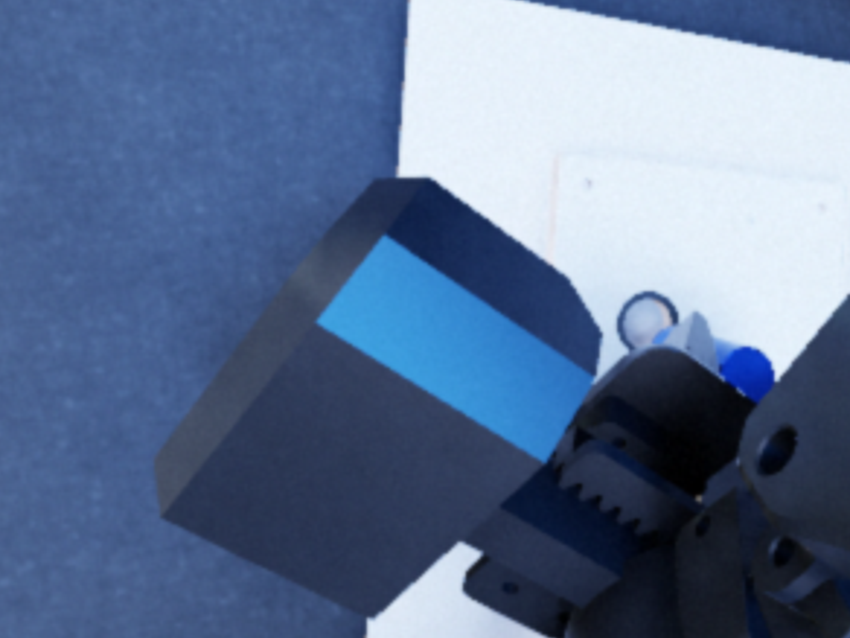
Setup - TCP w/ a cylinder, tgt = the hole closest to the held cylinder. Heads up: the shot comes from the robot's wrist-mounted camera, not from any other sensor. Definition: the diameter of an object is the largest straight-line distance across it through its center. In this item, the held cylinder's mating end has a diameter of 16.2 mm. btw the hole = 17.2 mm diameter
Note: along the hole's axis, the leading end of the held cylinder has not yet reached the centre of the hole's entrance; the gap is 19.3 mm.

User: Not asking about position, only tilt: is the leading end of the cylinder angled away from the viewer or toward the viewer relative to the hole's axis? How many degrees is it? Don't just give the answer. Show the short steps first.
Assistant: Leading end at [672, 351]
30 mm back along its center line: [713, 366]
If it were straight, that would be at [714, 364]
The difference has a component of 0.8 px toward the viewer
At about 3.29 px/mm, that's 0.8 / 3.29 = 0.2 mm
Its rear end leans asin(0.2 / 30) = 0° that way
=> 0 degrees
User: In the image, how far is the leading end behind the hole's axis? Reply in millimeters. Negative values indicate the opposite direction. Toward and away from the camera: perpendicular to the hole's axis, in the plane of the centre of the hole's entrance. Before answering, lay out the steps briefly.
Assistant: Leading end at [672, 351], hole at [648, 324]
Gap along the axis ≈ 19.3 mm
Pushed straight in, it lands at [651, 344]
Its miss has a component of 8.3 px away from the viewer
Scale that way ≈ 2.79 px/mm
Offset = 8.3 / 2.79 = 3.0 mm
=> 3.0
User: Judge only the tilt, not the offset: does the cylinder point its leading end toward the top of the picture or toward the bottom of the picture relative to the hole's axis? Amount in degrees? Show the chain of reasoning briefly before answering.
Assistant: Leading end at [672, 351]
30 mm back along its center line: [713, 366]
If it were straight, that would be at [714, 364]
The difference has a component of 2.1 px toward the bottom of the picture
At about 3.7 px/mm, that's 2.1 / 3.7 = 0.6 mm
Its rear end leans asin(0.6 / 30) = 1° that way, so its leading end points toward the top of the picture
=> 1 degree up
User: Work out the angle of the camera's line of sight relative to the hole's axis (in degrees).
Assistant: 21
